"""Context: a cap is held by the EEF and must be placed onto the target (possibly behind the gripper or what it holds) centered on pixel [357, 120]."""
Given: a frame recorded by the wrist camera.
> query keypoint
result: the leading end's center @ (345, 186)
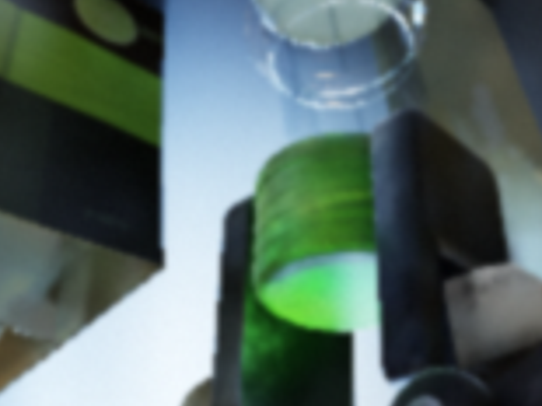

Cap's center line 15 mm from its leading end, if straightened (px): (361, 272)
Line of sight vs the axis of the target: 47°
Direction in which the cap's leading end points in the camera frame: [-0.06, -0.72, 0.69]
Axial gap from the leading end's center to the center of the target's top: 0.4 cm
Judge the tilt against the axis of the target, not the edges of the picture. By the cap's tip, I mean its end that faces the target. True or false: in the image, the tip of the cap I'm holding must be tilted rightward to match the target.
False
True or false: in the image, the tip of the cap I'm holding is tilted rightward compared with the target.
True
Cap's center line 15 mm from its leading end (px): (348, 277)
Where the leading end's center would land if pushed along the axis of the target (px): (341, 167)
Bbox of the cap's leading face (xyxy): [255, 130, 434, 232]
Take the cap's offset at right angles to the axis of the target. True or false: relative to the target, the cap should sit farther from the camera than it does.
False
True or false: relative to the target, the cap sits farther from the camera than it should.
True
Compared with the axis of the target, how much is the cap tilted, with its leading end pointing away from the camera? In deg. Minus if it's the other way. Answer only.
-3
